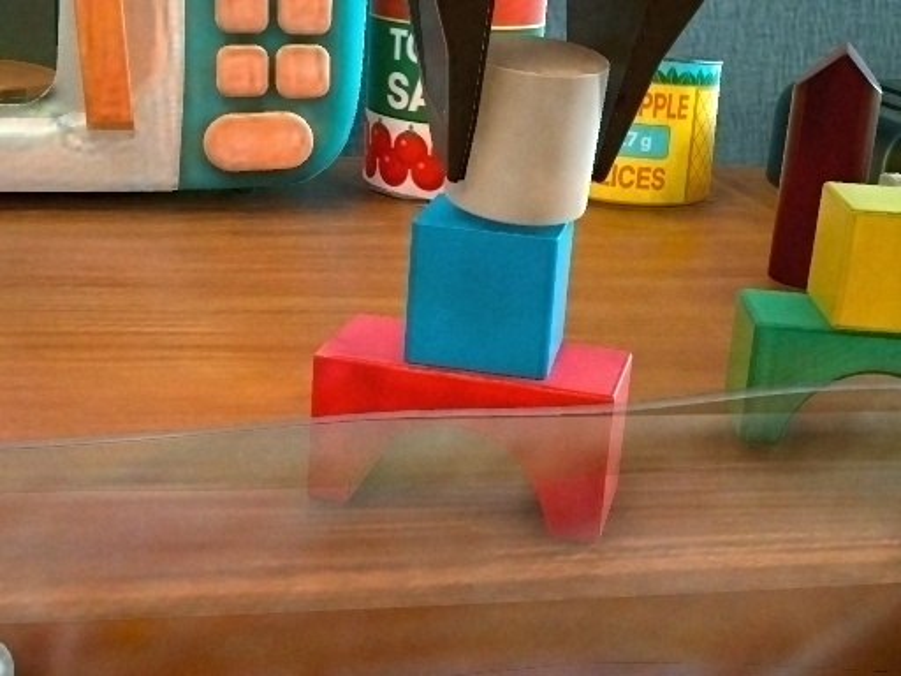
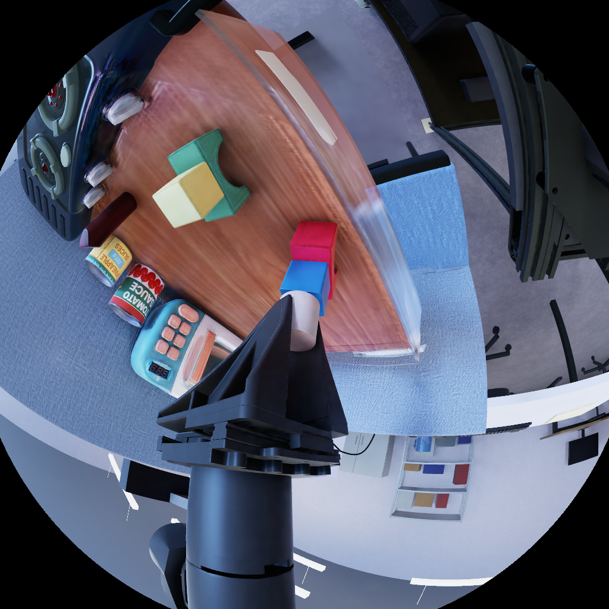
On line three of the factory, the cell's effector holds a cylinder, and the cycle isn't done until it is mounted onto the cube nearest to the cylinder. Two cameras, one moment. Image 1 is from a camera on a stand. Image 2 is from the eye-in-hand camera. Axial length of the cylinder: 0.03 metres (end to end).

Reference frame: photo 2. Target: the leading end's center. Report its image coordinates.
(299, 304)
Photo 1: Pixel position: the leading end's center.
(514, 199)
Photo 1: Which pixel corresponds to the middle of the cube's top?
(495, 213)
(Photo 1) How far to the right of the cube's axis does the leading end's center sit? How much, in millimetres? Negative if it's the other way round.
3.4
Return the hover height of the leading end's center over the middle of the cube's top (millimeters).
3.1 mm
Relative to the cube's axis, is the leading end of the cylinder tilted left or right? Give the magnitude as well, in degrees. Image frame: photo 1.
Left, 3°
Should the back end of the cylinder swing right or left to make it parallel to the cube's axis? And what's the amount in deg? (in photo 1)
Left, 3°
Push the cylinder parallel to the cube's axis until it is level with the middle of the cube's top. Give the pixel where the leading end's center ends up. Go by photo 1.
(513, 214)
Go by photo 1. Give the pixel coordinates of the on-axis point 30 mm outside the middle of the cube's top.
(508, 63)
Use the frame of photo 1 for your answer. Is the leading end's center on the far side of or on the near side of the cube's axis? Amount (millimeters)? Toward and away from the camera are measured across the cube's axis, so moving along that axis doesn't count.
Far side, 0.4 mm
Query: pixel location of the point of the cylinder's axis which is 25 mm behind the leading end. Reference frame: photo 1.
(532, 78)
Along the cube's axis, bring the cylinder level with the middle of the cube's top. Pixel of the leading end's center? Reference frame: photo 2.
(300, 300)
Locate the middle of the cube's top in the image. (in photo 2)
(302, 303)
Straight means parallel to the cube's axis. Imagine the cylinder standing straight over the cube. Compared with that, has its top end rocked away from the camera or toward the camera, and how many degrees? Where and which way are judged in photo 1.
Toward the camera, 7 degrees.
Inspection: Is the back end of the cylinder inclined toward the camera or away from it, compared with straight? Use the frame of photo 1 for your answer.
The back end is inclined 7° toward the camera.
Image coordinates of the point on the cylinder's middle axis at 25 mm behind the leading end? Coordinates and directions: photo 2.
(293, 334)
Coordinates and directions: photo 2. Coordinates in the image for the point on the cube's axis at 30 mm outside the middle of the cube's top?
(291, 340)
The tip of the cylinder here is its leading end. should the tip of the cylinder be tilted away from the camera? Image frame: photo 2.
no
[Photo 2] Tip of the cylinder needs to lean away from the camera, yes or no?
No
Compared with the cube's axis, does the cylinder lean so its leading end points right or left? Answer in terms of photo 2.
Left
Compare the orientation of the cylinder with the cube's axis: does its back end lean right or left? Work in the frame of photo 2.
Right
